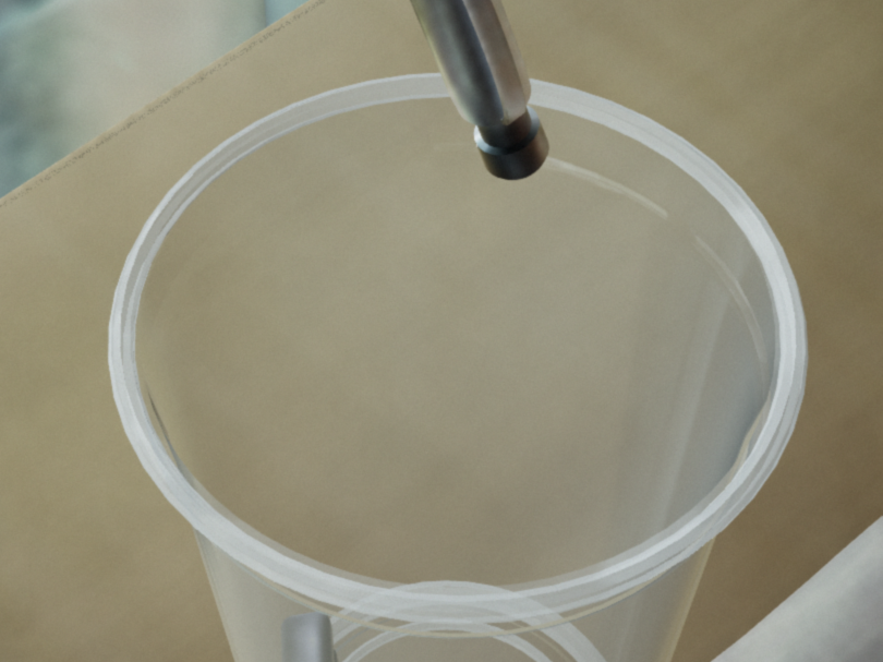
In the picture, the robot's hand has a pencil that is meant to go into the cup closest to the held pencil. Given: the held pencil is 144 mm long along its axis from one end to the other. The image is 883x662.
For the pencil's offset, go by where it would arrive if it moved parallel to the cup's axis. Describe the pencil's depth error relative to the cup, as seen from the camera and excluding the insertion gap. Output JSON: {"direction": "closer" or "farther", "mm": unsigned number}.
{"direction": "farther", "mm": 1.0}
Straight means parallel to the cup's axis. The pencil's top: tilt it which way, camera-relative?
Away from the camera.
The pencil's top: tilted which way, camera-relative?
Toward the camera.
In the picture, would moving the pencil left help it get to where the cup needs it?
Yes
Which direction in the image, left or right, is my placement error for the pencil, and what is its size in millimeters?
Right, 7.3 mm
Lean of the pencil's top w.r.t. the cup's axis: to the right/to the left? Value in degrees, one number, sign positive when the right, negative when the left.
-16
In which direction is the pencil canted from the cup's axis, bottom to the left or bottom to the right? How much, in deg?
right, 16°
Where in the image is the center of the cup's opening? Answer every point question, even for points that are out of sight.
x=455, y=315
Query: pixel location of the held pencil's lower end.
x=517, y=157
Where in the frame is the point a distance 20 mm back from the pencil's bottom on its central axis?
x=476, y=51
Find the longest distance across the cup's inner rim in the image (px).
641 px
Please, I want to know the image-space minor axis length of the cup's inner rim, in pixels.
499 px
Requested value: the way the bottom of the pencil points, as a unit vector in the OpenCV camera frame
[0.31, 0.55, 0.77]
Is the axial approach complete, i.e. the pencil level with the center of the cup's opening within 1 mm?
no
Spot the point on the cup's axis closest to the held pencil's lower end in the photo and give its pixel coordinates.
x=458, y=161
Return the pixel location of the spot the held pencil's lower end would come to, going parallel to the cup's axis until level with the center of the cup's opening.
x=510, y=311
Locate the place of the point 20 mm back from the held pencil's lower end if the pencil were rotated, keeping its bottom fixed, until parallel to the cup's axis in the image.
x=523, y=40
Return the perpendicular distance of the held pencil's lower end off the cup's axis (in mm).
7.4 mm
